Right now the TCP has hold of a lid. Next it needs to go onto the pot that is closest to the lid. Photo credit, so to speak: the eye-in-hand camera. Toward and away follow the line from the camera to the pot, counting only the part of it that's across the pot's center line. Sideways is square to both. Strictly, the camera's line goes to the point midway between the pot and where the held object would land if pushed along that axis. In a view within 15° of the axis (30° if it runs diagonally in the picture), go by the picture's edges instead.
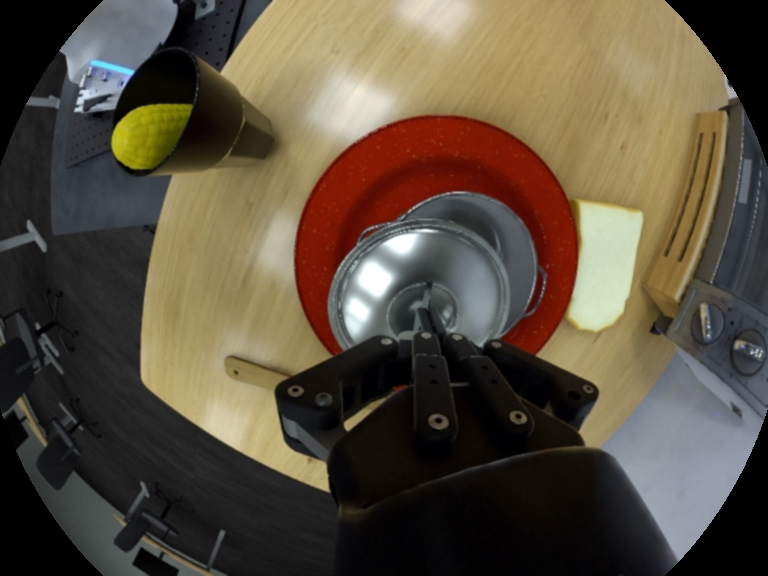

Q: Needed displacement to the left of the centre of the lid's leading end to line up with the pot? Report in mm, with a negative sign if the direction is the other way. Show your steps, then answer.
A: Leading end at x=421, y=309, pot at x=462, y=280
Gap along the axis ≈ 11.3 mm
Pushed straight on, it lands at x=420, y=303
Its miss has a component of 48.5 px to the left
Scale that way ≈ 1.44 px/mm
Offset = 48.5 / 1.44 = 33.7 mm
Answer: -33.7
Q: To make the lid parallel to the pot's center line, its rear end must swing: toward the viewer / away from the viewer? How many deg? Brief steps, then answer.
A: If it were straight, the lid would be seen about 24° from end-on
It's seen about 30° from end-on
Its rear end leans 30 - 24 = 6° away from the viewer, so its leading end points toward the viewer
Answer: toward, 6 deg
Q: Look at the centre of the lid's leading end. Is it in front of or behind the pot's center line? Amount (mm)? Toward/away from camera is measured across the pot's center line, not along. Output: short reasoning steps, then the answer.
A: Leading end at x=421, y=309, pot at x=462, y=280
Gap along the axis ≈ 11.3 mm
Pushed straight on, it lands at x=420, y=303
Its miss has a component of 0.3 px away from the viewer
Scale that way ≈ 1.33 px/mm
Offset = 0.3 / 1.33 = 0.2 mm
Answer: behind, 0.2 mm
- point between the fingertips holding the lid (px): x=424, y=321
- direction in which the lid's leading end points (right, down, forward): [-0.01, -0.41, 0.91]
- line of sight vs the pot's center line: 23 deg
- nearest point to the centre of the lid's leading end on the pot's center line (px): x=466, y=285
